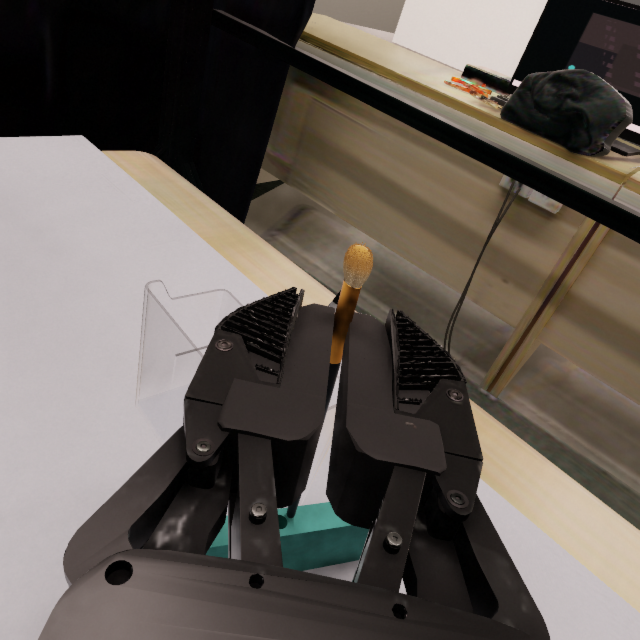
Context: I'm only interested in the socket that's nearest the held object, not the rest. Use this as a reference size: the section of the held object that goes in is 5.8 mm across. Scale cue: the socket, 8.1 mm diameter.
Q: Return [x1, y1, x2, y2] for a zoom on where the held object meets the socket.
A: [230, 470, 330, 570]
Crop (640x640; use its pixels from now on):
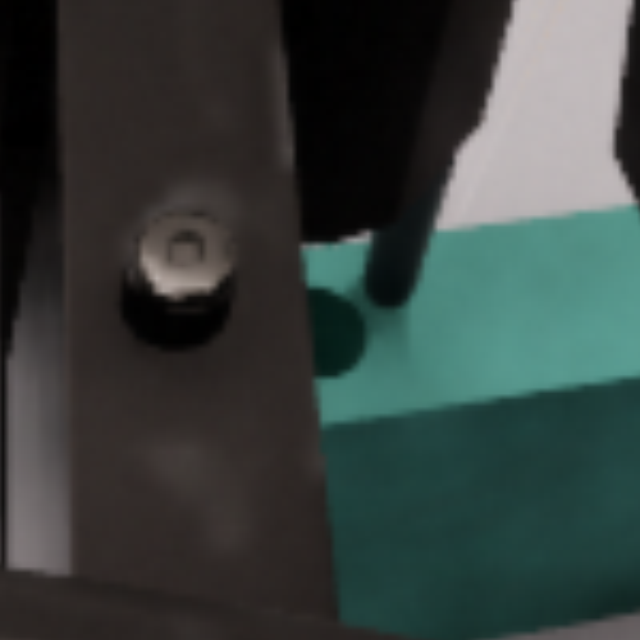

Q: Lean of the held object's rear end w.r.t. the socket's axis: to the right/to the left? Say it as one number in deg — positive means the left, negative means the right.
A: +5

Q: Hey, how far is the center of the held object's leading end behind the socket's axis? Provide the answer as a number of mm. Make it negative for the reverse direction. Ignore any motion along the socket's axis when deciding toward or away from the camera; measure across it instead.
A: +6

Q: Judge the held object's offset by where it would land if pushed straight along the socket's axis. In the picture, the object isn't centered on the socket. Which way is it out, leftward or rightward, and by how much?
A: Rightward, 4 mm

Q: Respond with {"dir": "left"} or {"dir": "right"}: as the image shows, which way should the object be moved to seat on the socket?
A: {"dir": "left"}
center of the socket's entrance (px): (319, 332)
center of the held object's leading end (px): (385, 296)
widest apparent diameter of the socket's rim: 101 px
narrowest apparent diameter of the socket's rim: 88 px
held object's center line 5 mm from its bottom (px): (394, 260)
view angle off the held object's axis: 35 degrees
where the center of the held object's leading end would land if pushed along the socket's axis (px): (384, 297)
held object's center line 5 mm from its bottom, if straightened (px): (400, 261)
